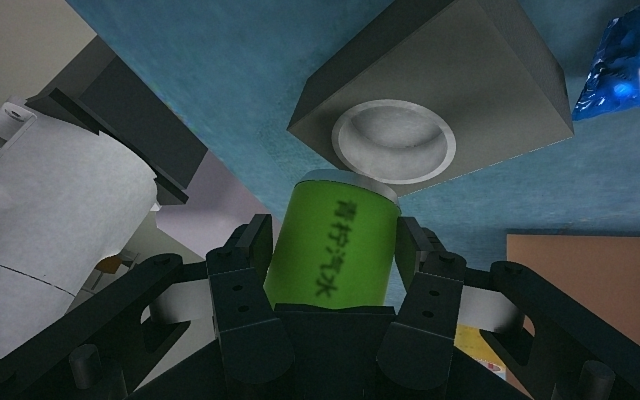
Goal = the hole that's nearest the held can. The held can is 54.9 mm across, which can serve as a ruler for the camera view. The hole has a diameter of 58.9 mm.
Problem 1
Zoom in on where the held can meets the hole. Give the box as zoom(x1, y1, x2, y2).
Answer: zoom(220, 80, 530, 390)
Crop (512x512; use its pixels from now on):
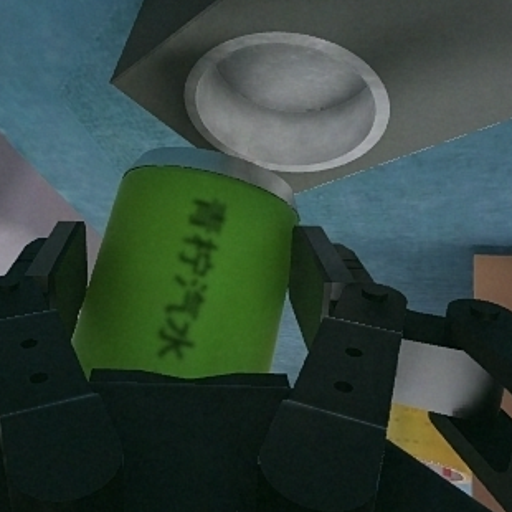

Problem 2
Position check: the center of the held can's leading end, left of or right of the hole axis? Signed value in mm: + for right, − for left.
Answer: -16

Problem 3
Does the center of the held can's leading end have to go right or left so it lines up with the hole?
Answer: right

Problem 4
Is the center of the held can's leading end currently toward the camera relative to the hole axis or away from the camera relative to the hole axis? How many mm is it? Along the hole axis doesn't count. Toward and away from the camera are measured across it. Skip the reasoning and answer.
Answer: toward, 1 mm

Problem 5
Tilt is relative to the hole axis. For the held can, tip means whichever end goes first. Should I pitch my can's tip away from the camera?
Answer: Yes.

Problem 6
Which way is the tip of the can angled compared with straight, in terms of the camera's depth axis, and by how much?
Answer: Toward the camera, 14°

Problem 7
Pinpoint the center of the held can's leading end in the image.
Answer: [214, 181]

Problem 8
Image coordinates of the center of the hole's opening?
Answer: [281, 111]

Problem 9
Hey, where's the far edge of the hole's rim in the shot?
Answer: [267, 162]

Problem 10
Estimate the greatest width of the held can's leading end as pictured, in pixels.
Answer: 163 px

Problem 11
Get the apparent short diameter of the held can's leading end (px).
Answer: 54 px

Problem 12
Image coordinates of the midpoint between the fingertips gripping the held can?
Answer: [187, 259]

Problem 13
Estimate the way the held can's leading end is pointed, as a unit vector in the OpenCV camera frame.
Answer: [0.26, -0.92, 0.28]

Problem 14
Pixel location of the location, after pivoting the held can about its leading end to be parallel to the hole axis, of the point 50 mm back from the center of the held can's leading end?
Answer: [175, 336]

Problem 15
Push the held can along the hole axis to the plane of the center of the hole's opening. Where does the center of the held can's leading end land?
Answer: [235, 100]
